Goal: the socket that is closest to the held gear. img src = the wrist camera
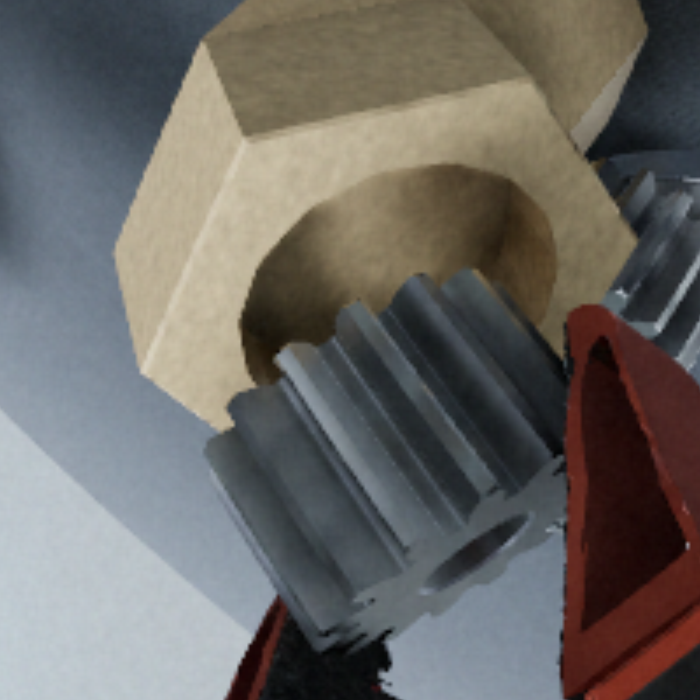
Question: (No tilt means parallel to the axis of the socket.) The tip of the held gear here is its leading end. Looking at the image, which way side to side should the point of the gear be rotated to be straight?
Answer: Right
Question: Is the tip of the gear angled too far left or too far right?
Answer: Too far left
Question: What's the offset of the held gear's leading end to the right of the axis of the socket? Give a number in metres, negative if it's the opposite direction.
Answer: -0.010
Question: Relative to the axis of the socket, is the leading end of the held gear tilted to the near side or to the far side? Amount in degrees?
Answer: 21° to the near side
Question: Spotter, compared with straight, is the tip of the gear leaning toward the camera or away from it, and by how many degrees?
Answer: Toward the camera, 21°
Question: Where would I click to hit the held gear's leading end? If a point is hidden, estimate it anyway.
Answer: (357, 386)
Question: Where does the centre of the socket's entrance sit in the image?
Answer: (405, 308)
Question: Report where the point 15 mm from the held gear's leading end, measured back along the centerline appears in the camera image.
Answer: (426, 484)
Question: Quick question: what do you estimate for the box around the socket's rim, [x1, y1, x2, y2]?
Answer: [239, 164, 558, 430]
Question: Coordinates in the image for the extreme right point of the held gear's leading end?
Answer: (500, 288)
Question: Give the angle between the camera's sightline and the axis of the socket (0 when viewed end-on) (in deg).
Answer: 44
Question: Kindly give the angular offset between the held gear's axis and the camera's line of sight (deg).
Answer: 68
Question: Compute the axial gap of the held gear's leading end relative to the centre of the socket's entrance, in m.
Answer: 0.009
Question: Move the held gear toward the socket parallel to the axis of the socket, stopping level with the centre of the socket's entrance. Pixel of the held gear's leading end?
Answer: (334, 336)
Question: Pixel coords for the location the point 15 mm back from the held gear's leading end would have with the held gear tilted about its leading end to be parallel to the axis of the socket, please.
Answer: (399, 474)
